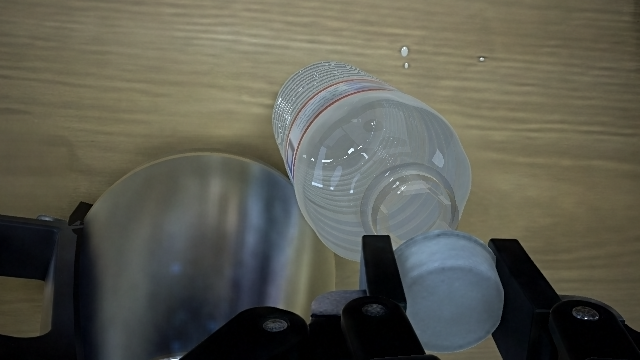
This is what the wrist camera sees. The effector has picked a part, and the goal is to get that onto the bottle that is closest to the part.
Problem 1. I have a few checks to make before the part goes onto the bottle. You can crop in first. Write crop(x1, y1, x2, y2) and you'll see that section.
crop(270, 90, 540, 360)
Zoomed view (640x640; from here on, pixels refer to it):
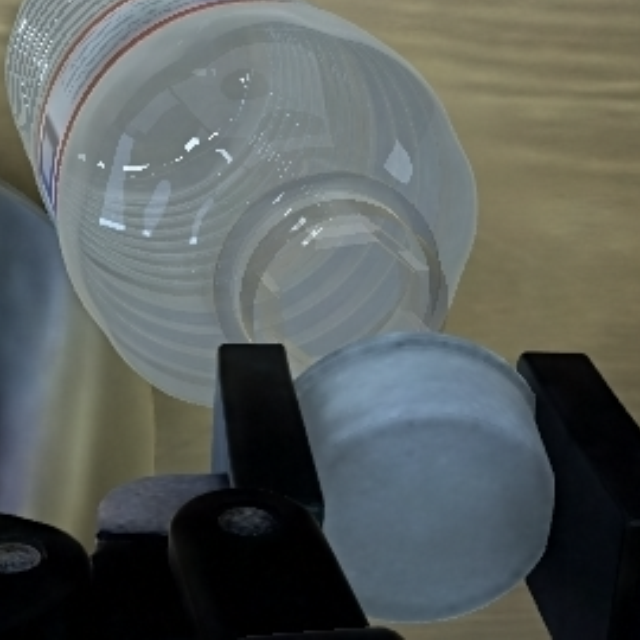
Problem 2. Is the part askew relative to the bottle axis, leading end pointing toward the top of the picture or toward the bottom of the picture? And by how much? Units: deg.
13° up
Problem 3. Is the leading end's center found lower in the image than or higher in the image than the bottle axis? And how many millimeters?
2.3 mm lower
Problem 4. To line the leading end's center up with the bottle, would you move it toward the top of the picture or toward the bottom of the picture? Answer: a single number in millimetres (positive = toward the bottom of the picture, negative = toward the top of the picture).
-2.3
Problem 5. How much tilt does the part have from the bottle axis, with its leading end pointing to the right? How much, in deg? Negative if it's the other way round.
+7
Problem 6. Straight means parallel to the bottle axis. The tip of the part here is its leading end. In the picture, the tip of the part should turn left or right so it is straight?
left
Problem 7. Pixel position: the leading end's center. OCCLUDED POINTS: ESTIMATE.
(401, 448)
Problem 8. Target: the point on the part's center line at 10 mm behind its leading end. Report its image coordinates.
(418, 510)
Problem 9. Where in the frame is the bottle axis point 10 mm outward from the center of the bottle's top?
(375, 339)
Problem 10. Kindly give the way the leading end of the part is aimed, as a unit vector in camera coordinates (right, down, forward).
[0.00, -0.47, 0.88]
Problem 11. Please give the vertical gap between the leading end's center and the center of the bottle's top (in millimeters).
36.6
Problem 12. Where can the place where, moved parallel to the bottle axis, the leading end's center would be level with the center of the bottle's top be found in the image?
(312, 331)
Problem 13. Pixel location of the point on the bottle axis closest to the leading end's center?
(449, 425)
